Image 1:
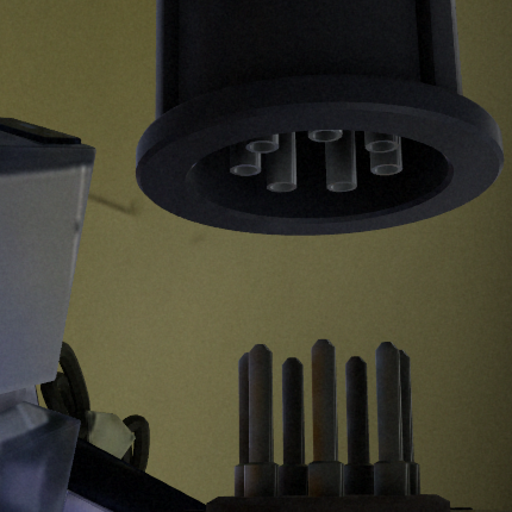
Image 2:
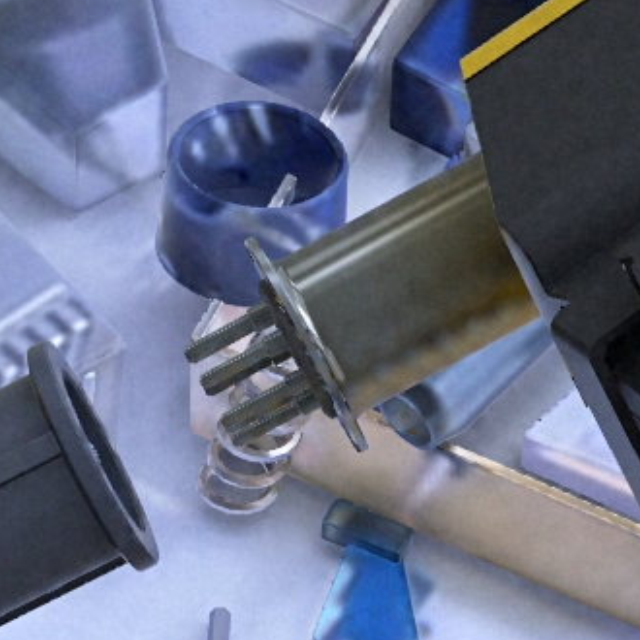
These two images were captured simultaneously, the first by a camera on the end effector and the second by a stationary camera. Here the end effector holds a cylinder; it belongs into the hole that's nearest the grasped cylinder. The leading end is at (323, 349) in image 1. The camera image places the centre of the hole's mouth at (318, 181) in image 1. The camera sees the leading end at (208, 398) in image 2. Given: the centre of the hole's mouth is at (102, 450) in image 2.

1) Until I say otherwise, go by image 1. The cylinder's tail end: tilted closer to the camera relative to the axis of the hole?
no

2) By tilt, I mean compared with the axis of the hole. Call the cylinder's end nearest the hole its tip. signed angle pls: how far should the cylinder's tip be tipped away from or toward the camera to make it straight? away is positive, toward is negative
+4°

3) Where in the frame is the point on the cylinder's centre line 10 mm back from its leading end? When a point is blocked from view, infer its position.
(326, 479)

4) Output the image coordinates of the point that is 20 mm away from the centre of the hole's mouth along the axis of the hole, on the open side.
(326, 425)

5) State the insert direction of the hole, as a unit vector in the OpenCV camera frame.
[-0.01, -0.96, 0.28]

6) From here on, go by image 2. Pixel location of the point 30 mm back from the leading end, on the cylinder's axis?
(430, 277)

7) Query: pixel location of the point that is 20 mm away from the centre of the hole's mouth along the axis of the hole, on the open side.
(252, 375)

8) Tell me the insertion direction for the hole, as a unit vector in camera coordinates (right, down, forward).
[-0.89, 0.45, 0.09]

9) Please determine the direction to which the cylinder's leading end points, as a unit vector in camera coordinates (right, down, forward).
[-0.88, 0.48, 0.02]

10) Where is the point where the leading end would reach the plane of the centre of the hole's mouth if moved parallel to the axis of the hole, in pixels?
(102, 450)

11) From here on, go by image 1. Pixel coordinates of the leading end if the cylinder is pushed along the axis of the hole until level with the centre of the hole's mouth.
(318, 181)

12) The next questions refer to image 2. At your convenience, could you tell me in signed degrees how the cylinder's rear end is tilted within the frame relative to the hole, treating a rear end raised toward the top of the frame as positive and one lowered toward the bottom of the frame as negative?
+2°

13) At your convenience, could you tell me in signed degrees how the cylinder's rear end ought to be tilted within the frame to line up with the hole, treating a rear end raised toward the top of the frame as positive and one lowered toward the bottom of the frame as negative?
-2°
